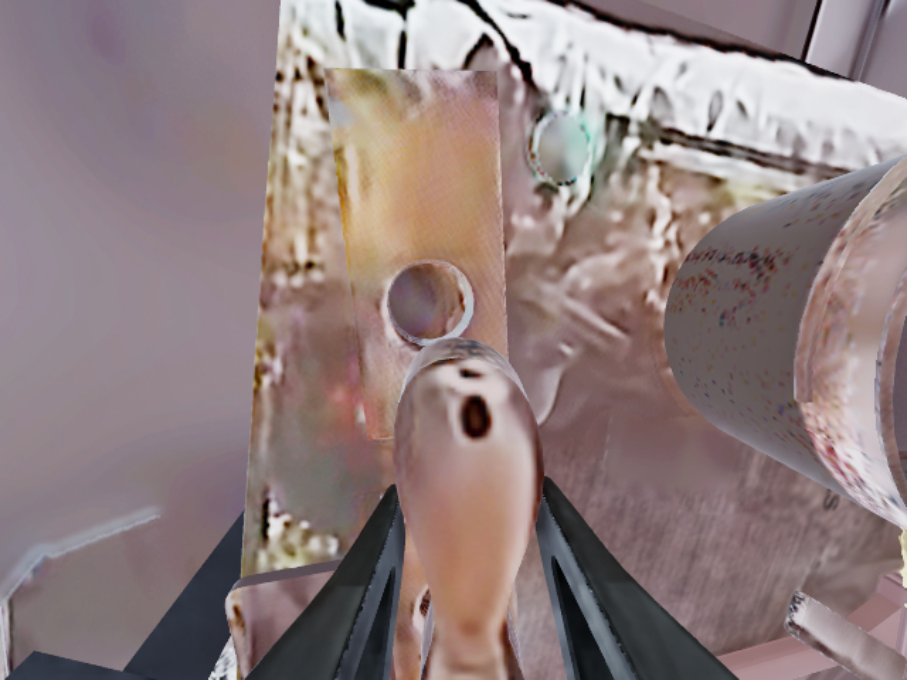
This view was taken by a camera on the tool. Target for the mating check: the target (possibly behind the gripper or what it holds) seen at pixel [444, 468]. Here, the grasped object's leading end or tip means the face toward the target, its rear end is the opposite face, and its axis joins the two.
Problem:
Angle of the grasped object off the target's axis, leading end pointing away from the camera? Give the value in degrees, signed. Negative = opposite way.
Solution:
2
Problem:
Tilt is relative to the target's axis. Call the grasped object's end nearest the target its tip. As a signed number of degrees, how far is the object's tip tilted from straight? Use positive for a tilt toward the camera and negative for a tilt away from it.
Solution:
-2°
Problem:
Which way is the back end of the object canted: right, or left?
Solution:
It's canted left.
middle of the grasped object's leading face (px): (462, 516)
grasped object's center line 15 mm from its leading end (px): (462, 553)
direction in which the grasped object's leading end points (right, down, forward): [0.03, -0.15, 0.99]
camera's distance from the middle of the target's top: 14.4 cm
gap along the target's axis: 29.4 mm
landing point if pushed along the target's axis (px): (451, 467)
